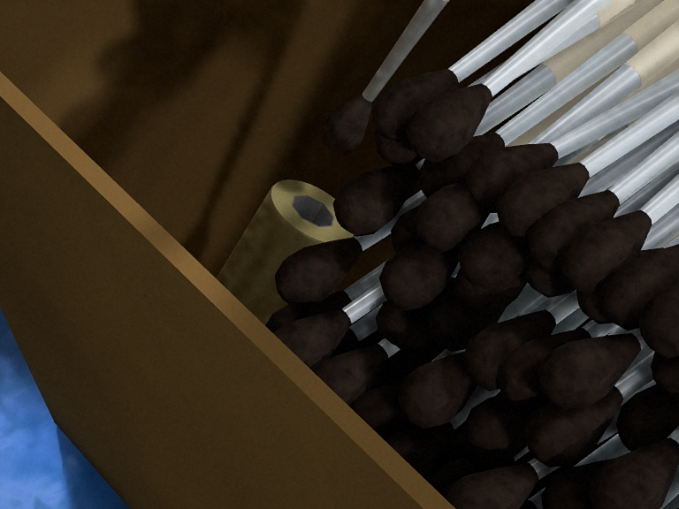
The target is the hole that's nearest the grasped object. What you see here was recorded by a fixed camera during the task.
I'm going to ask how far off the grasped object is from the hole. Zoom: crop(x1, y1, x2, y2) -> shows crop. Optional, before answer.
crop(180, 20, 480, 320)
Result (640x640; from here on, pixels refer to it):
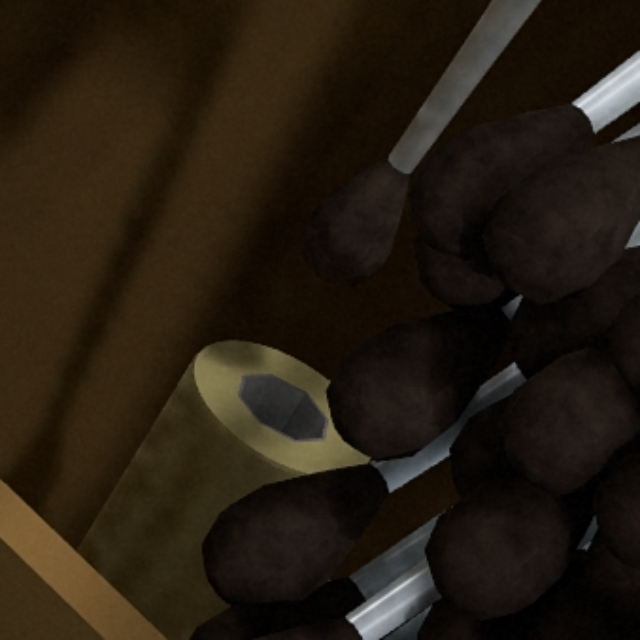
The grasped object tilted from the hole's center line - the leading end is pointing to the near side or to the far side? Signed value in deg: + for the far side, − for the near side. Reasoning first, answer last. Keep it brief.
If it were straight, the grasped object would be seen about 63° from end-on
It's seen about 65° from end-on
Its rear end leans 65 - 63 = 2° to the far side, so its leading end points to the near side
Final answer: -2
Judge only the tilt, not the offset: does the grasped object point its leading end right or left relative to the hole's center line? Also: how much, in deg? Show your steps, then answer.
Leading end at (323, 273)
30 mm back along its center line: (439, 108)
If it were straight, that would be at (427, 105)
The difference has a component of 11.6 px right
At about 7.41 px/mm, that's 11.6 / 7.41 = 1.6 mm
Its rear end leans asin(1.6 / 30) = 3° that way, so its leading end points left
Final answer: left, 3 deg
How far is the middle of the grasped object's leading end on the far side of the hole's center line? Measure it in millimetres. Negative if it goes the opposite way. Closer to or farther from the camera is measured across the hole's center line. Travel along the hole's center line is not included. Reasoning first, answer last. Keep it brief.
Leading end at (323, 273), hole at (283, 407)
Gap along the axis ≈ 18.8 mm
Pushed straight in, it lands at (260, 372)
Its miss has a component of 17.4 px to the far side
Scale that way ≈ 3.48 px/mm
Offset = 17.4 / 3.48 = 5.0 mm
Final answer: 5.0
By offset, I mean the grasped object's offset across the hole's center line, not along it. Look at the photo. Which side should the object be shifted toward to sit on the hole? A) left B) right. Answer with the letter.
B
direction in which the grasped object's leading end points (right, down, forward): [-0.53, 0.71, 0.46]
